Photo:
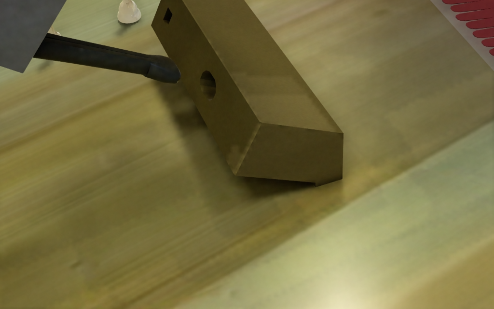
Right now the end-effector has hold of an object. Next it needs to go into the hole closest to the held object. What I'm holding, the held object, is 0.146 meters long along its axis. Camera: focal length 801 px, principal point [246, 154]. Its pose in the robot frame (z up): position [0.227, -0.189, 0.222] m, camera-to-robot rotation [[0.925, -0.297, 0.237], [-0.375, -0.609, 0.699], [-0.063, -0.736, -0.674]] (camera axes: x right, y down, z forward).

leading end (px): [176, 71]
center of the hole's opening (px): [208, 85]
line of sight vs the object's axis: 63 deg
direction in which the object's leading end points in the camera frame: [0.84, 0.10, 0.54]
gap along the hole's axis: 15 mm
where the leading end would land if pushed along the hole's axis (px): [210, 76]
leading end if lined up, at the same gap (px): [174, 79]
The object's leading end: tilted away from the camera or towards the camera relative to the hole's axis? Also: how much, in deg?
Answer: 1 deg away
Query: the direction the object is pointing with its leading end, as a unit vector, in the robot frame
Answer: [0.87, 0.00, -0.49]
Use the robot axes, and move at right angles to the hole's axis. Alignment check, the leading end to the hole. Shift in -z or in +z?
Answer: -z
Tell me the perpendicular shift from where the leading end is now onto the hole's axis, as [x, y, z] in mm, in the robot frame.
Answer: [-1.5, -1.0, -2.8]
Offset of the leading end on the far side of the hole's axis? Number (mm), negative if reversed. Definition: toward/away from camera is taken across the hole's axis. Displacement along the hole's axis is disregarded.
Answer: -1
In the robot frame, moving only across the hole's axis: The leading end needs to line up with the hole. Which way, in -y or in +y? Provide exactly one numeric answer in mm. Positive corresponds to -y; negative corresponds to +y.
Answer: 1
